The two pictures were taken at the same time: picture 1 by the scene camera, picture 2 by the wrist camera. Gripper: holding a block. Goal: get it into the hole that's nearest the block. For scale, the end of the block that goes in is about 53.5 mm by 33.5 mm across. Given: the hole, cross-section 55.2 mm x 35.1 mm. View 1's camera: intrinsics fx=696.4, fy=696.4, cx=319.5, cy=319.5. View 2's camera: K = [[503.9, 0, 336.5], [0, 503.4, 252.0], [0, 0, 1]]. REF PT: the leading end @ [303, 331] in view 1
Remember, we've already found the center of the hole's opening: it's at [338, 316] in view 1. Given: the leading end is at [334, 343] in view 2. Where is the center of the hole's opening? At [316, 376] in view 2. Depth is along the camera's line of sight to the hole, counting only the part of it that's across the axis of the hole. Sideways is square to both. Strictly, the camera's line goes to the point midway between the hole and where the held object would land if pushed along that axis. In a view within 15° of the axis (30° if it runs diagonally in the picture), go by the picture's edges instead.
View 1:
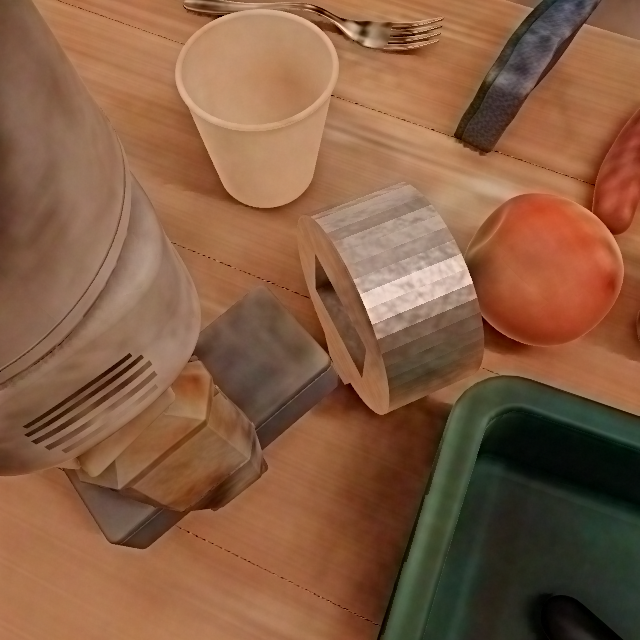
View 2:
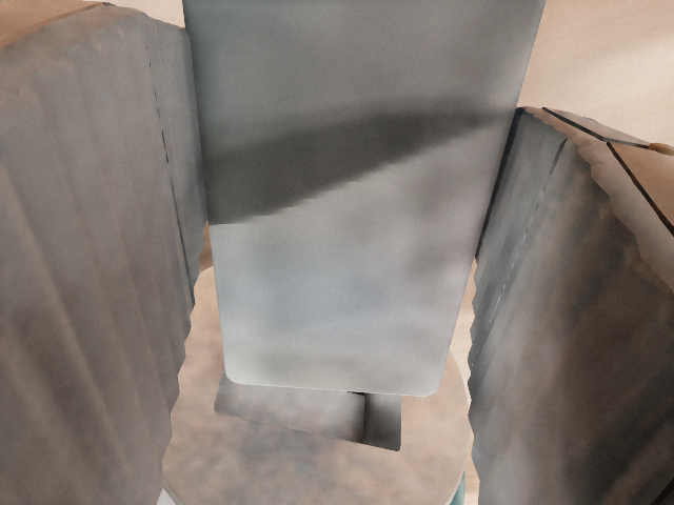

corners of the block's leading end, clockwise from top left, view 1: [263, 281], [332, 357], [342, 380], [279, 309]
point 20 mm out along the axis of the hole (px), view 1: [300, 332]
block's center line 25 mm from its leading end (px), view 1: [262, 365]
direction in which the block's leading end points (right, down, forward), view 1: [0.76, -0.63, 0.12]
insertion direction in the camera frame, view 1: [0.91, -0.37, 0.19]
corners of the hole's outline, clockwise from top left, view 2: [240, 307], [401, 348], [401, 452], [211, 411]
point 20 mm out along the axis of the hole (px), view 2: [335, 343]
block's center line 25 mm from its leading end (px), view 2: [339, 274]
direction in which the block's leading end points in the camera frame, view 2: [-0.06, 0.80, 0.60]
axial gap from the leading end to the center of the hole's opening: 18.7 mm
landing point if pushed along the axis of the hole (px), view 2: [316, 374]
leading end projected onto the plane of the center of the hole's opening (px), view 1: [338, 317]
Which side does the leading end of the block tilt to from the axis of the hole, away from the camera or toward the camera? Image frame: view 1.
toward
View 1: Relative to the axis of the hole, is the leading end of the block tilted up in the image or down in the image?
up
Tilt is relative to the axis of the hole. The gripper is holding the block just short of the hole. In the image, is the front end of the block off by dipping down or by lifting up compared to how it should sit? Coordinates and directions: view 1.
up
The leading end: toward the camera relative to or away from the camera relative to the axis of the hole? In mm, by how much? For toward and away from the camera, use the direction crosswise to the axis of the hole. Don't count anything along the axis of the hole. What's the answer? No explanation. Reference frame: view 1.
away, 0.4 mm
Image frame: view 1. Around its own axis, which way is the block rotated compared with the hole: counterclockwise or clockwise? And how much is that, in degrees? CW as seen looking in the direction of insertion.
counterclockwise, 1 deg
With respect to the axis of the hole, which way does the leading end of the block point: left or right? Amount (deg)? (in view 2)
right, 17 deg
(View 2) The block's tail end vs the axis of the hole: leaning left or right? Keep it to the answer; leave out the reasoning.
left
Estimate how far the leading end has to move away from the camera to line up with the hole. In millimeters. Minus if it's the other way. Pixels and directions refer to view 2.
-0.5
